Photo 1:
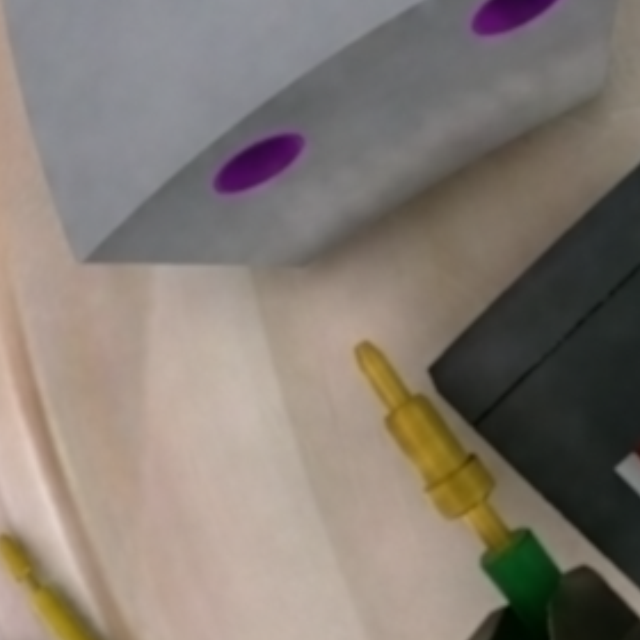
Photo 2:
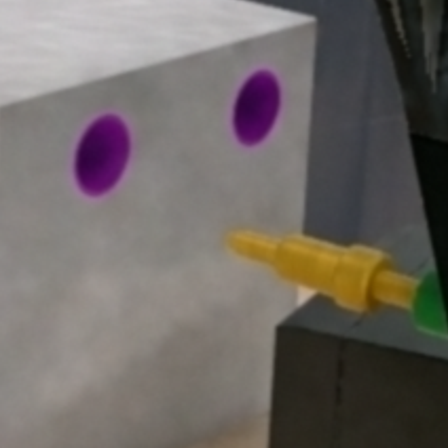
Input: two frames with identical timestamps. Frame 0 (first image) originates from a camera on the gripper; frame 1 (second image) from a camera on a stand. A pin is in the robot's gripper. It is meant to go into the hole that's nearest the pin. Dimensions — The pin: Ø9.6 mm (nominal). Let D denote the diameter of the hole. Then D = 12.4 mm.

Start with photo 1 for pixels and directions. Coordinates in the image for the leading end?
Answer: (359, 343)
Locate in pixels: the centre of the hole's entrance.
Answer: (259, 164)
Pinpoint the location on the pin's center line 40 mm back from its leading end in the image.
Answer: (518, 565)
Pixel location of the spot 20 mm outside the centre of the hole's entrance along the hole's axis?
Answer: (322, 286)
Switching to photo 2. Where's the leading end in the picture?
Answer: (227, 239)
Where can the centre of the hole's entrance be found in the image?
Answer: (102, 155)
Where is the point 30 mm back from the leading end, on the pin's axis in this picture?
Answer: (391, 287)
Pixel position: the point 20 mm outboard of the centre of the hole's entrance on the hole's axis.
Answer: (194, 184)
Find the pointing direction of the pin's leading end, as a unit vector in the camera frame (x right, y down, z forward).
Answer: [-0.79, -0.24, 0.56]
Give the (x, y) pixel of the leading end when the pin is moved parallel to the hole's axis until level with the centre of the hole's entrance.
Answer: (94, 195)
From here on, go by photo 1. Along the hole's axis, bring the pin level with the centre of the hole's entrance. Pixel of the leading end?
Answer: (271, 178)
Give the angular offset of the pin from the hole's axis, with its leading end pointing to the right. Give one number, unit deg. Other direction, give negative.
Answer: -4
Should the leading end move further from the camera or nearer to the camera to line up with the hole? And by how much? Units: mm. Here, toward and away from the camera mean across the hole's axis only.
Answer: nearer, 6.8 mm
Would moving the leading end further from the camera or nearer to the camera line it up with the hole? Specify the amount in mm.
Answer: nearer, 6.8 mm
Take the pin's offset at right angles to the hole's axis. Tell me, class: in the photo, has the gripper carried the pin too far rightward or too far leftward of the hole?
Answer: It has carried it too far rightward.
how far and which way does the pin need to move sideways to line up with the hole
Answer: 0.7 mm left
